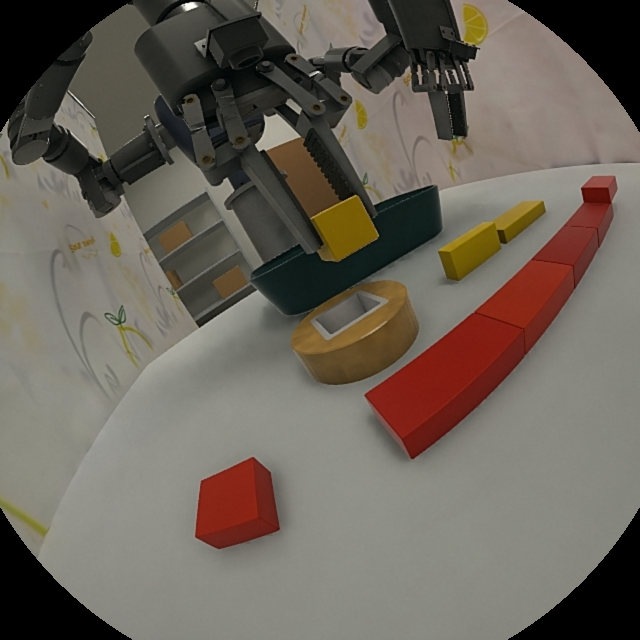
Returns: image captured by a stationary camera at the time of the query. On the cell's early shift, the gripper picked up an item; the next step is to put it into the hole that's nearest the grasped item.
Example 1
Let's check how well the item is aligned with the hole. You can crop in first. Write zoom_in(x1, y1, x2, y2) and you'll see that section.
zoom_in(250, 130, 480, 360)
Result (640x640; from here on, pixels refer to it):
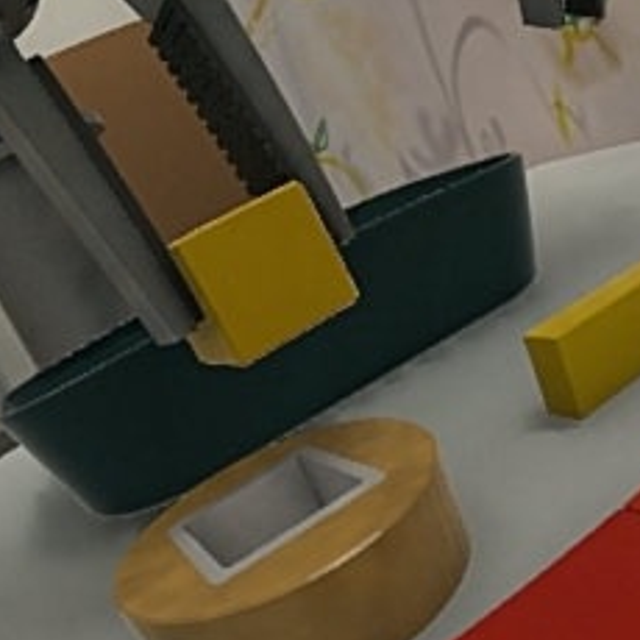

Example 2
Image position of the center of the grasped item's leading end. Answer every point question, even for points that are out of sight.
[277, 333]

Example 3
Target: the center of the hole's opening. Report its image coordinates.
[266, 505]

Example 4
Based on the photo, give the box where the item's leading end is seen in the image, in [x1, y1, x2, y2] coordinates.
[201, 298, 363, 369]

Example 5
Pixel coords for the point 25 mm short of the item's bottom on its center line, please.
[220, 228]

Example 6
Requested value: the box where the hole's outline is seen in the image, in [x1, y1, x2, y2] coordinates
[181, 454, 366, 570]

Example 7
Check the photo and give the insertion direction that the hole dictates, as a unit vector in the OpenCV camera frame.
[0.46, 0.82, 0.34]

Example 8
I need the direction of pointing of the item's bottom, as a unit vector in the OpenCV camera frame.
[0.48, 0.81, 0.34]

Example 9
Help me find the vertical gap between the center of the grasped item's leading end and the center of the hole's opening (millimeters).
28 mm

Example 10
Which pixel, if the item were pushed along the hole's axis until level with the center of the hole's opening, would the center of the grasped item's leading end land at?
[332, 447]

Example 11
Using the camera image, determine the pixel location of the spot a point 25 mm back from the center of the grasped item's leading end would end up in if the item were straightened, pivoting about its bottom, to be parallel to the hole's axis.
[222, 227]

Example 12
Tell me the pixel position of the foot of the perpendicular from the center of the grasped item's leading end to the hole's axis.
[202, 383]

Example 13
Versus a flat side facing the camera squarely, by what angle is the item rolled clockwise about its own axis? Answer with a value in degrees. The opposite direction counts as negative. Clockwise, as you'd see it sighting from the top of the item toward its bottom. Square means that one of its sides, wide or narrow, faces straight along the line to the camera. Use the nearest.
-19

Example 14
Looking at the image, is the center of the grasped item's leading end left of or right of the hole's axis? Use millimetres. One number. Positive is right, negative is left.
18

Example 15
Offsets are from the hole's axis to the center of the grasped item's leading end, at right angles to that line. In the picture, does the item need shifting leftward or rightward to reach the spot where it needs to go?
It needs shifting leftward.

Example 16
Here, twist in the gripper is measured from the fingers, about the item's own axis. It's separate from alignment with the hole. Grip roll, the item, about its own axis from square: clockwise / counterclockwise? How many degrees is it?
0°

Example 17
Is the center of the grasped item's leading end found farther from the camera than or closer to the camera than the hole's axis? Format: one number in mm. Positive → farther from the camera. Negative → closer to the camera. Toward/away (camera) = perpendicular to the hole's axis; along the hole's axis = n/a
14

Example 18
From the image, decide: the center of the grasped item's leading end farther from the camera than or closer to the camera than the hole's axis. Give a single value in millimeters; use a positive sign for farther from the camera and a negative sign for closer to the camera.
14

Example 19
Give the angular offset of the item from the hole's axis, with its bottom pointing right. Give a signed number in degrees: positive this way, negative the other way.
1
